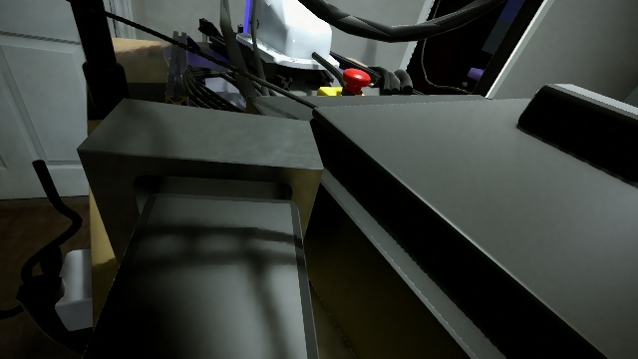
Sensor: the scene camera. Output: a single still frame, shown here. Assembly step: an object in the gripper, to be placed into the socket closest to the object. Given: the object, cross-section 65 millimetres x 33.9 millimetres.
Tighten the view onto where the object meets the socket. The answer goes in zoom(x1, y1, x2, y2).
zoom(50, 9, 400, 359)
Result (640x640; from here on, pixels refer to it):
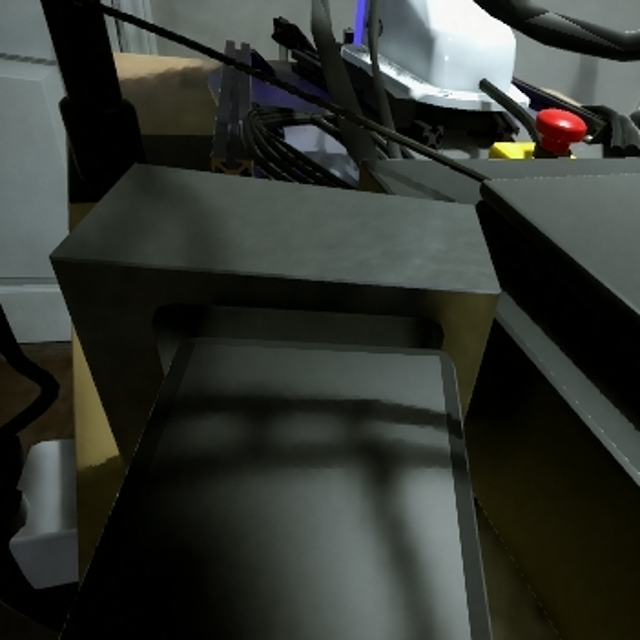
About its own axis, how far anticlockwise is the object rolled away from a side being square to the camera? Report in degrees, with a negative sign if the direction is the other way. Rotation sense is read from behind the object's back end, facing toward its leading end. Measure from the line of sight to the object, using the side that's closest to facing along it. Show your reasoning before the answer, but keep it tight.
Across its leading end, its midline runs from (193, 375) to (440, 384)
Square to the camera, that would run from (192, 372) to (439, 386)
So it's rolled about 2° anticlockwise
Answer: 2
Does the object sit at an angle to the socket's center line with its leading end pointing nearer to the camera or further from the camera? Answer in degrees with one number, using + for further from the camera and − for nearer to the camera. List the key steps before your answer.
If it were straight, the object would be seen about 46° from end-on
It's seen about 50° from end-on
Its back end leans 50 - 46 = 4° further from the camera, so its leading end points nearer to the camera
Answer: -4
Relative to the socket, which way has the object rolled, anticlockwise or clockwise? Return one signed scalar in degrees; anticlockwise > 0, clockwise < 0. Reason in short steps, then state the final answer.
Across its leading end, its midline runs from (193, 375) to (440, 384)
Matched to the socket, that would run from (193, 376) to (440, 383)
So it's rolled about 1° clockwise
Answer: -1
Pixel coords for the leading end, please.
(324, 380)
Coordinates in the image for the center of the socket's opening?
(308, 367)
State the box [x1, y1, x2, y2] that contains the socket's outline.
[146, 301, 447, 415]
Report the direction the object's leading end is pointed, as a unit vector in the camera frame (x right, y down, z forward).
[-0.16, -0.67, 0.72]
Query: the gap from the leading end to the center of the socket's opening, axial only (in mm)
5.0 mm
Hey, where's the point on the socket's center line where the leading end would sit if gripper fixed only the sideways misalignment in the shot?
(306, 380)
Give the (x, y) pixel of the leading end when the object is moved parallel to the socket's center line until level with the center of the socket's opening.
(326, 366)
